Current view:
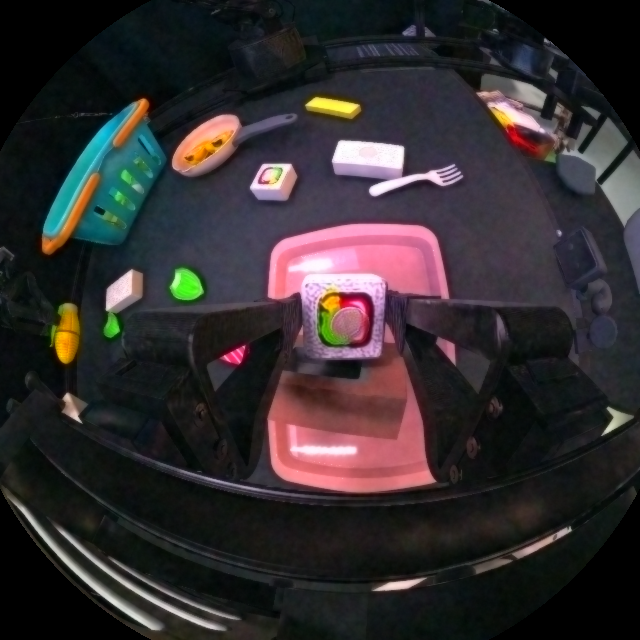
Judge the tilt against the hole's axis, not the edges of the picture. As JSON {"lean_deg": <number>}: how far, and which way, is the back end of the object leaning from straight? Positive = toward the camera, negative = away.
{"lean_deg": -8}

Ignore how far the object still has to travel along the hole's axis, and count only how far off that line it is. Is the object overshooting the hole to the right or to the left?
right

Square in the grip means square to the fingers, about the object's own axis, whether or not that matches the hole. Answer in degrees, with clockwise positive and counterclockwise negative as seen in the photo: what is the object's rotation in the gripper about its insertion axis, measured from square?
-6°

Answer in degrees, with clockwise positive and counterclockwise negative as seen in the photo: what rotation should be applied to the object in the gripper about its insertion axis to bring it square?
+6°

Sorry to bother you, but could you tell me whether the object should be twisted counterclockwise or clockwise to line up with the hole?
Clockwise

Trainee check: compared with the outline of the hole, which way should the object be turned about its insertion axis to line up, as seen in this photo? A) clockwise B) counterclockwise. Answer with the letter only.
A
